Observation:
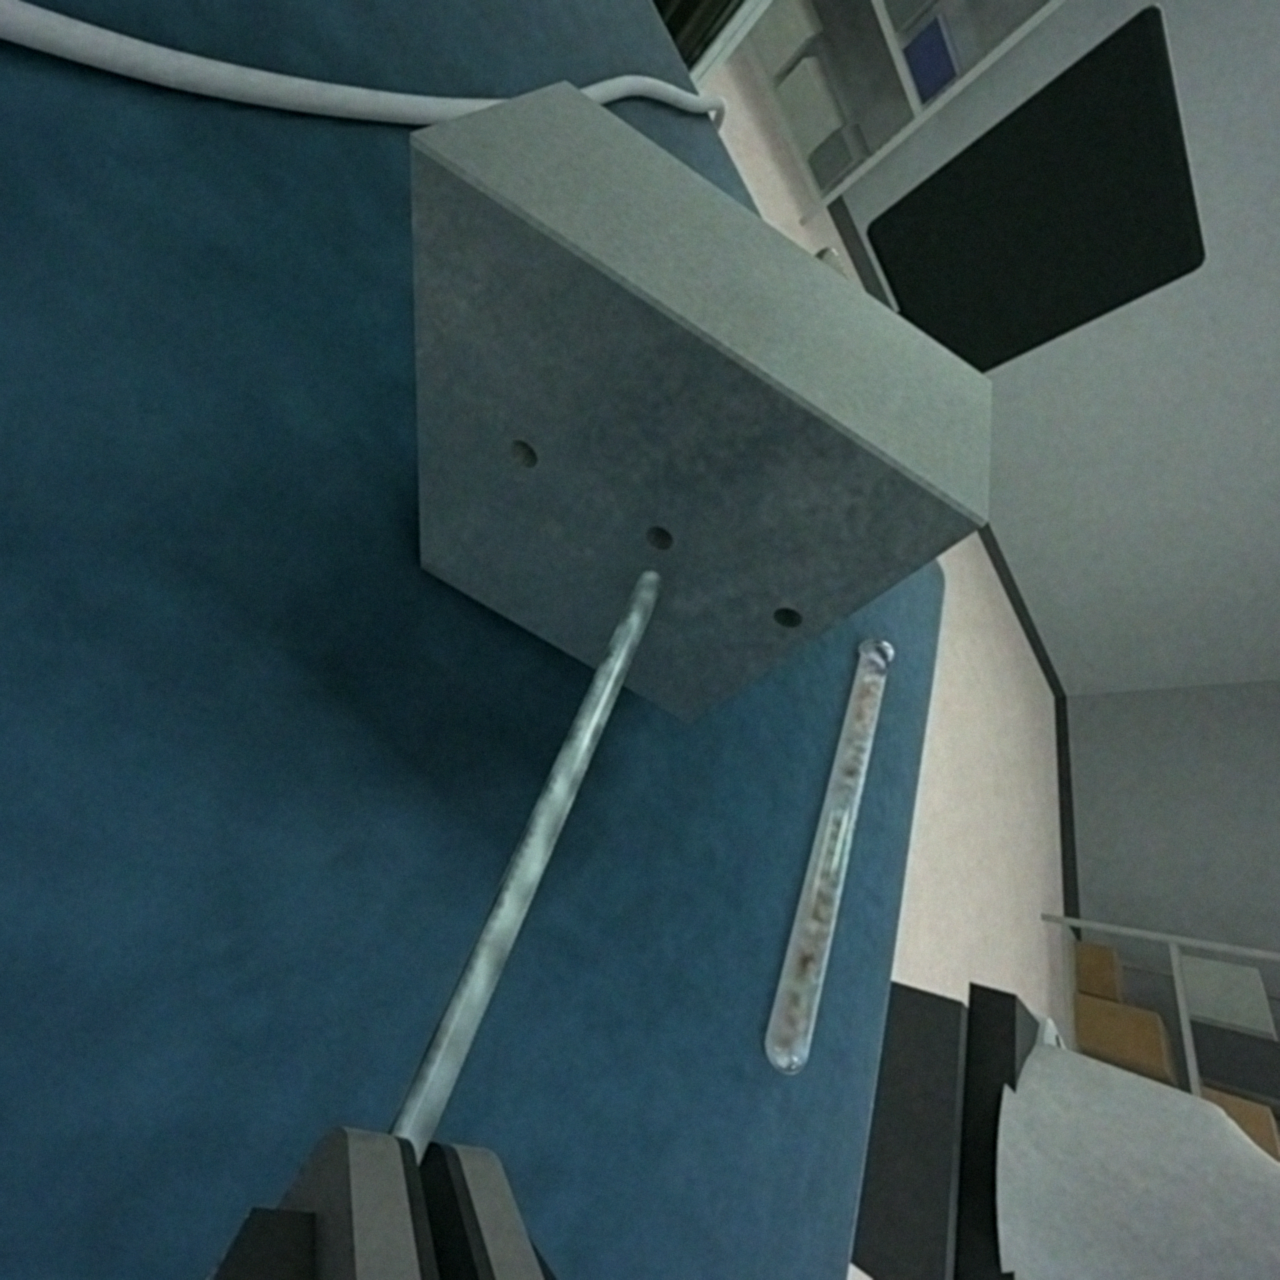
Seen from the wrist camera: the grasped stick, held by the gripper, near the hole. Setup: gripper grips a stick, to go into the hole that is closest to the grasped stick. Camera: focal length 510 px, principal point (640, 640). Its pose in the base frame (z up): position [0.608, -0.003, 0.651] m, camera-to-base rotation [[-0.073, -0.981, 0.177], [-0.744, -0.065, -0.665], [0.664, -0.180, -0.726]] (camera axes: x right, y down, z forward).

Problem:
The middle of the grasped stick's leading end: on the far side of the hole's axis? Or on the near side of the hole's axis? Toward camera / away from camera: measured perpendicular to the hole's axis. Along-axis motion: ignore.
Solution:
Far side
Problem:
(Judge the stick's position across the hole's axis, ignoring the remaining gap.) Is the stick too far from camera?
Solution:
Yes
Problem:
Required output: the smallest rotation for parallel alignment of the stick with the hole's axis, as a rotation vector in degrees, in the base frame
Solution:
[-1, -1, -4]
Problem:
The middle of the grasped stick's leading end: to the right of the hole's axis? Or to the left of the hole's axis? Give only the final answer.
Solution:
Right
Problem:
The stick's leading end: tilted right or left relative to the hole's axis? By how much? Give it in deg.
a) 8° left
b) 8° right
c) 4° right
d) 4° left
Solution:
d
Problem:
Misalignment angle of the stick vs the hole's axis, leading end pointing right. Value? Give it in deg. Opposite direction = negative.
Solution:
-4
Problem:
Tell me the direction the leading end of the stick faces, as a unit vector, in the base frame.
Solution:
[0.84, -0.54, -0.02]
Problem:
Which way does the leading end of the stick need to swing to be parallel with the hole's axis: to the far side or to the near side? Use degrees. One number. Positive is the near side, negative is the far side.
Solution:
-1
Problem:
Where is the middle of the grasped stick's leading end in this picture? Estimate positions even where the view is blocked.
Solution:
(653, 576)
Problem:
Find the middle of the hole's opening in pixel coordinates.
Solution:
(659, 538)
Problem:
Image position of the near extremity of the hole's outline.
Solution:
(664, 528)
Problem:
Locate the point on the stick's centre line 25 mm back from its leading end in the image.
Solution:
(602, 693)
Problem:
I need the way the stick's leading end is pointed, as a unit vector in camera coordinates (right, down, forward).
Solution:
[0.33, -0.79, 0.52]
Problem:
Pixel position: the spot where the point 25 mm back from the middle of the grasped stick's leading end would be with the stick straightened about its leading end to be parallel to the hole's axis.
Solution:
(592, 687)
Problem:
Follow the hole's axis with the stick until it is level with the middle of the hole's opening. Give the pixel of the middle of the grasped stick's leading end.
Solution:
(668, 549)
